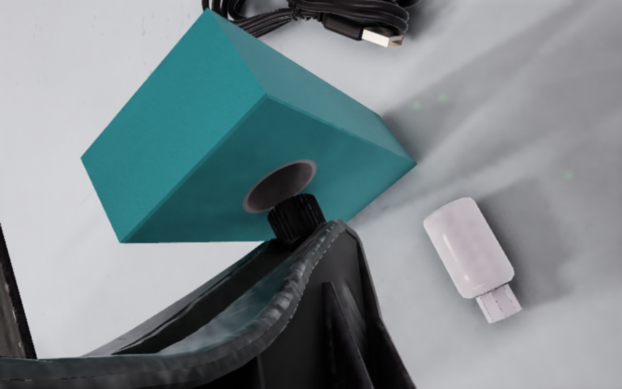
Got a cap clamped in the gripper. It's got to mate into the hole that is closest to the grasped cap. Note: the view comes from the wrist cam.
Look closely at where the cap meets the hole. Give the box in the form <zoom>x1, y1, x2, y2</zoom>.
<zoom>210, 120, 340, 250</zoom>
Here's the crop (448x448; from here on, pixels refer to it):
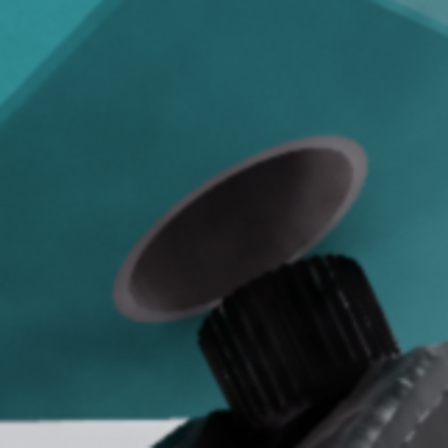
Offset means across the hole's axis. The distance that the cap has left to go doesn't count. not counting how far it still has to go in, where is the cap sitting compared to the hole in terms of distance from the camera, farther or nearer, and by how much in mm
farther, 9.3 mm
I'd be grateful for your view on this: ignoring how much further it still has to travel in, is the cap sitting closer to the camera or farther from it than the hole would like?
farther
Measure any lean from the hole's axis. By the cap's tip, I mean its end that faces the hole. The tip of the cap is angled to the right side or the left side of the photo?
It is angled to the right side.
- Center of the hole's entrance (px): [243, 232]
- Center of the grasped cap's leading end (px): [278, 301]
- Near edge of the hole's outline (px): [213, 185]
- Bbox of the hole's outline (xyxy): [129, 147, 353, 311]
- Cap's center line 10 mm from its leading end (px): [325, 399]
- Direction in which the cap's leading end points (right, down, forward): [-0.42, -0.83, 0.37]
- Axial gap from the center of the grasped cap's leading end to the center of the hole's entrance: 3.3 mm
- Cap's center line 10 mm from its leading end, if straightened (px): [336, 393]
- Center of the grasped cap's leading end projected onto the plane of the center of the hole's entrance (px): [259, 272]
